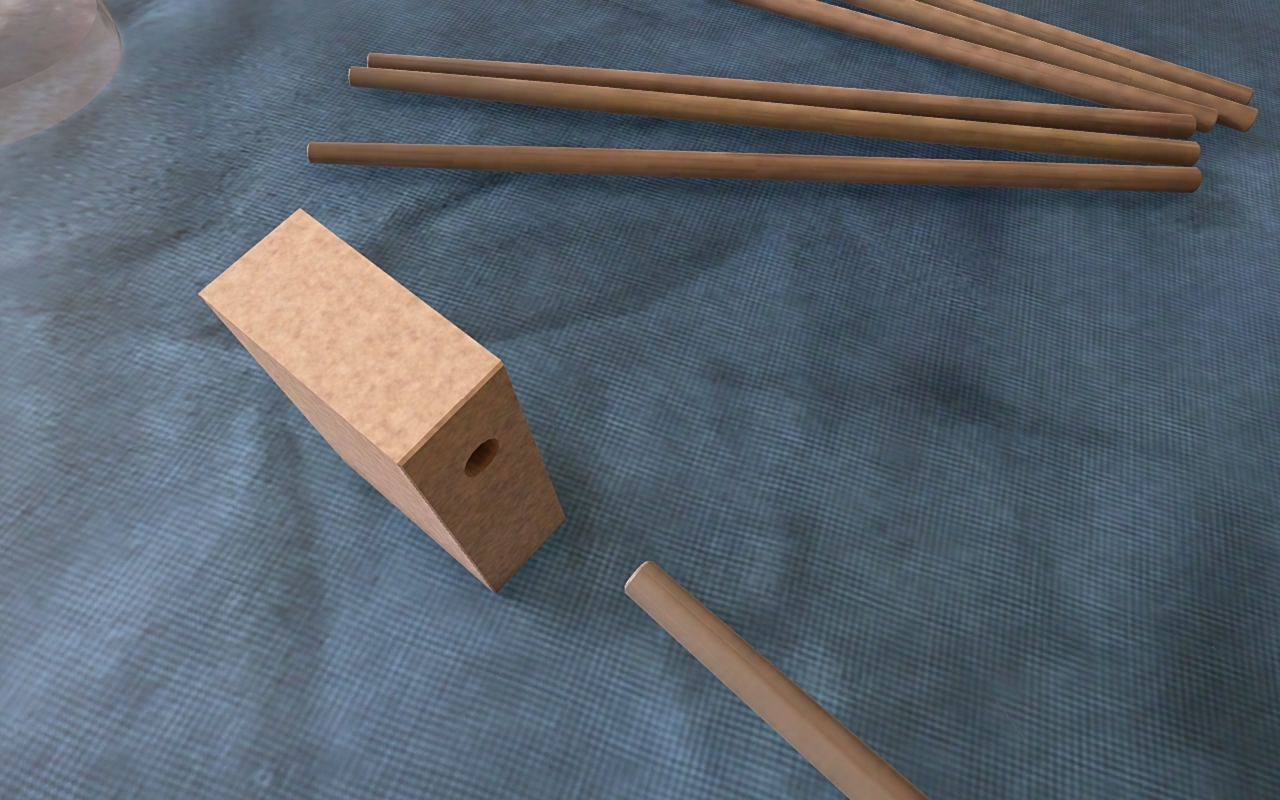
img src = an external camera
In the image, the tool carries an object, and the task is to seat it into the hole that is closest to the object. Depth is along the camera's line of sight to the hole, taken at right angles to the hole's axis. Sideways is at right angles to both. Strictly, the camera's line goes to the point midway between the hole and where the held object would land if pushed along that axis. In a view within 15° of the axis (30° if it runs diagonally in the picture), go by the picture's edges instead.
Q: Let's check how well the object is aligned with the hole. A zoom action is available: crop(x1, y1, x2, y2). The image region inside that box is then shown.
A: crop(380, 280, 870, 770)
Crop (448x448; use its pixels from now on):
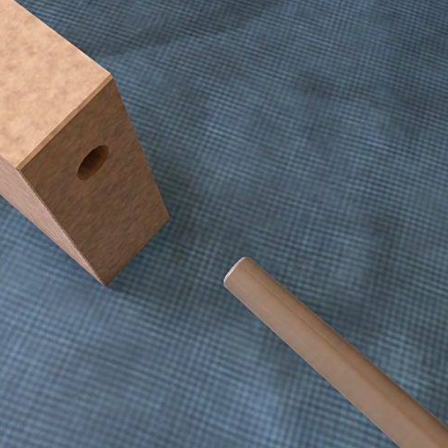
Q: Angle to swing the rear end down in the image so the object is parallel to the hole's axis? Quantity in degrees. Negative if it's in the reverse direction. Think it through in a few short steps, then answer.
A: Leading end at (233, 268)
20 mm back along its center line: (348, 370)
If it were straight, that would be at (352, 365)
The difference has a component of 6.8 px down in the image
At about 7.86 px/mm, that's 6.8 / 7.86 = 0.9 mm
Its rear end leans asin(0.9 / 20) = 3° that way, so its leading end points up in the image
Final answer: -3
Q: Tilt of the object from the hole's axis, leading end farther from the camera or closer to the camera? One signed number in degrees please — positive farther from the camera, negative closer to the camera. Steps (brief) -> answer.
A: If it were straight, the object would be seen about 76° from end-on
It's seen about 82° from end-on
Its rear end leans 82 - 76 = 6° farther from the camera, so its leading end points closer to the camera
Final answer: -6
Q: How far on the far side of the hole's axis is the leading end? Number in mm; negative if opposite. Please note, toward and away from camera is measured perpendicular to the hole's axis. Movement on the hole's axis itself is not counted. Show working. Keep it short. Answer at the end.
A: Leading end at (233, 268), hole at (93, 162)
Gap along the axis ≈ 29.3 mm
Pushed straight in, it lands at (82, 146)
Its miss has a component of 18.5 px closer to the camera
Scale that way ≈ 2.93 px/mm
Offset = 18.5 / 2.93 = 6.3 mm
Final answer: -6.3
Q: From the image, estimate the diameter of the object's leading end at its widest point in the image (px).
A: 38
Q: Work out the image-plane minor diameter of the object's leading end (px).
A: 5
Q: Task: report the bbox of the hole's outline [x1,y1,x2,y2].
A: [77, 144, 108, 180]
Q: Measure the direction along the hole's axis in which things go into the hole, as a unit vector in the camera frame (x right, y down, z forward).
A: [-0.76, -0.55, 0.34]
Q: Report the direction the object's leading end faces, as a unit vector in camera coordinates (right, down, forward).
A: [-0.75, -0.62, 0.24]
